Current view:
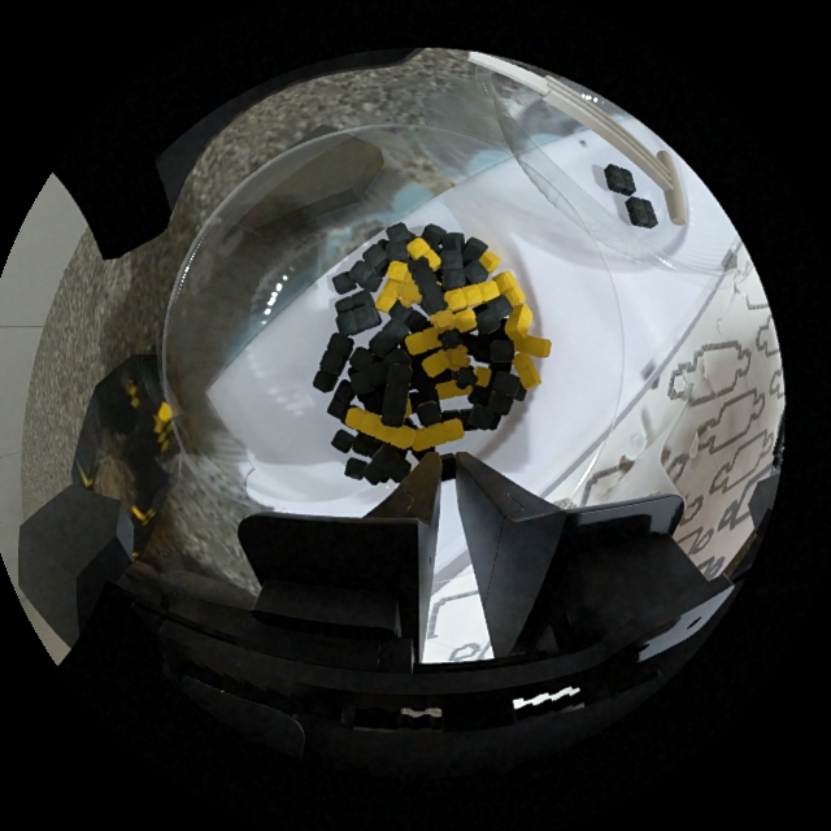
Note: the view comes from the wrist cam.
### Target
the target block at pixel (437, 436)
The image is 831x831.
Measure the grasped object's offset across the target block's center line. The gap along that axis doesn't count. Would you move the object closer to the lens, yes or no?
Yes
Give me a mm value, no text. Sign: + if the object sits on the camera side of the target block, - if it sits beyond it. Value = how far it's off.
-10.6
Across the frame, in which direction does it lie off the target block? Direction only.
right
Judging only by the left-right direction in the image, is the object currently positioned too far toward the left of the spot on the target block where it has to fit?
No
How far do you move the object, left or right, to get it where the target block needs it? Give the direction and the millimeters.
2.4 mm left
